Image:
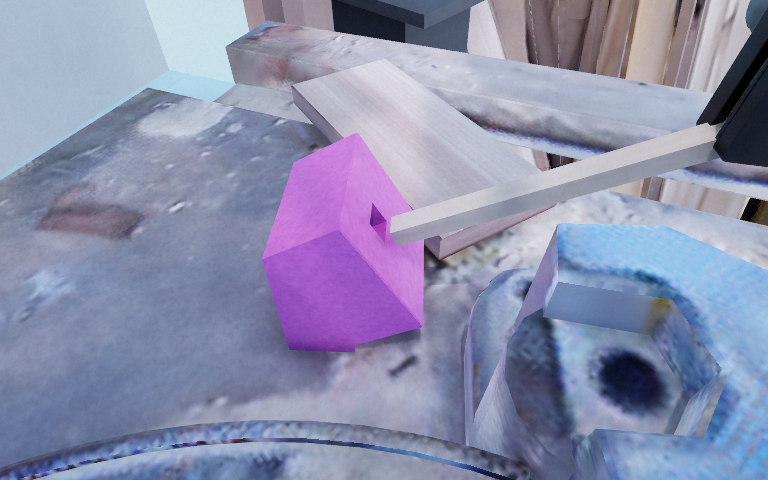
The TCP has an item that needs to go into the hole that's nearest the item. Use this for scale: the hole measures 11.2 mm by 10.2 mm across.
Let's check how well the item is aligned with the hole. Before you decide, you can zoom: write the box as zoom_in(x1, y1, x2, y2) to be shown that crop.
zoom_in(350, 170, 510, 330)
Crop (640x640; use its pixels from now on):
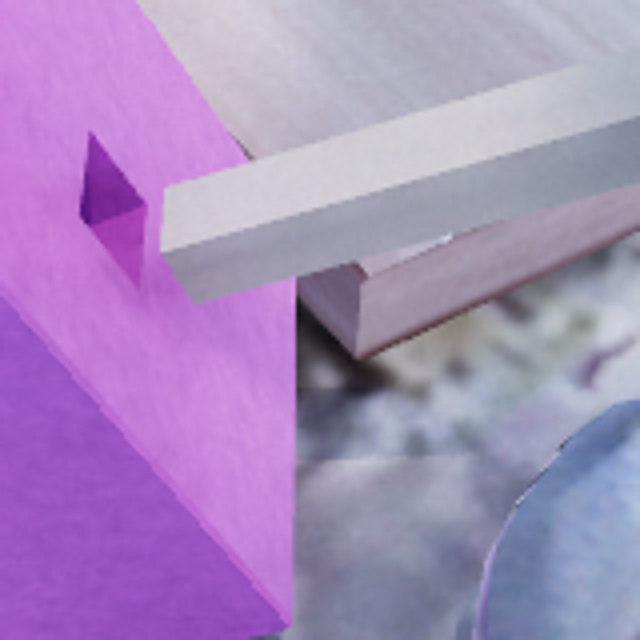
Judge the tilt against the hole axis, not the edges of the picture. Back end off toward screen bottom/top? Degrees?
Toward screen bottom, 4°
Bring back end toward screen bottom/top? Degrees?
Toward screen top, 4°
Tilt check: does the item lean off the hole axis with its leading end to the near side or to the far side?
near side
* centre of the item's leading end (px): (178, 246)
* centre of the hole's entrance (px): (114, 210)
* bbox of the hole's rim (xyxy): [79, 129, 147, 291]
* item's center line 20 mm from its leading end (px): (396, 184)
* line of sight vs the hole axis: 67°
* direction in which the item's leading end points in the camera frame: [-0.91, 0.26, 0.33]
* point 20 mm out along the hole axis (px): (318, 131)
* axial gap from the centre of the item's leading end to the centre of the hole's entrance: 0.45 cm
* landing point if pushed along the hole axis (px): (134, 263)
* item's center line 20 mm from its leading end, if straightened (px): (387, 169)
